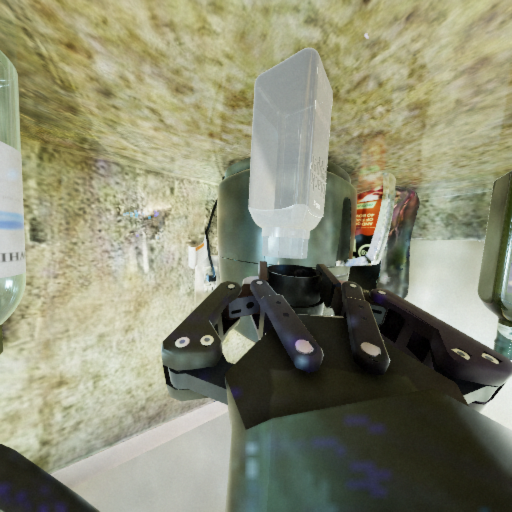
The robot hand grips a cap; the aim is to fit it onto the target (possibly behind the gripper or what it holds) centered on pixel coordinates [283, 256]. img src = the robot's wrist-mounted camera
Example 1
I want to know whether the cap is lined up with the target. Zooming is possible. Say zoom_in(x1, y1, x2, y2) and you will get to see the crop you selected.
zoom_in(270, 230, 390, 350)
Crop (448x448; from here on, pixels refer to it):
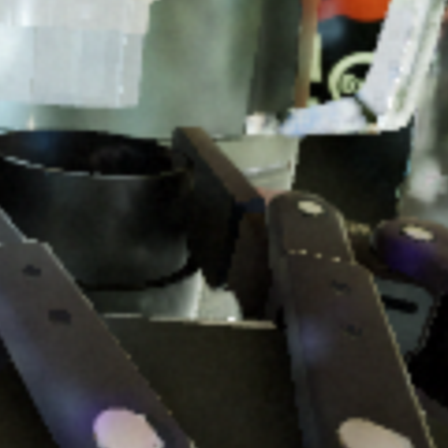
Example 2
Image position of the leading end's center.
(87, 148)
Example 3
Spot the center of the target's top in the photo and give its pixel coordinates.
(51, 98)
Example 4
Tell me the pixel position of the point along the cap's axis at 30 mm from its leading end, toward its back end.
(78, 272)
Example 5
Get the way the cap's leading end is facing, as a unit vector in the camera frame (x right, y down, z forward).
[0.04, -0.99, -0.15]
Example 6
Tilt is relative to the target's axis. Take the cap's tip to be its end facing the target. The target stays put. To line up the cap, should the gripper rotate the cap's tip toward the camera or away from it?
Rotate the tip 5° away from the camera.
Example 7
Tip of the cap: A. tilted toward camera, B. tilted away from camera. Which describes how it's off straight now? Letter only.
A
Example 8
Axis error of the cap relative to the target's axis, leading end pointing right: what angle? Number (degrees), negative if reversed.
0
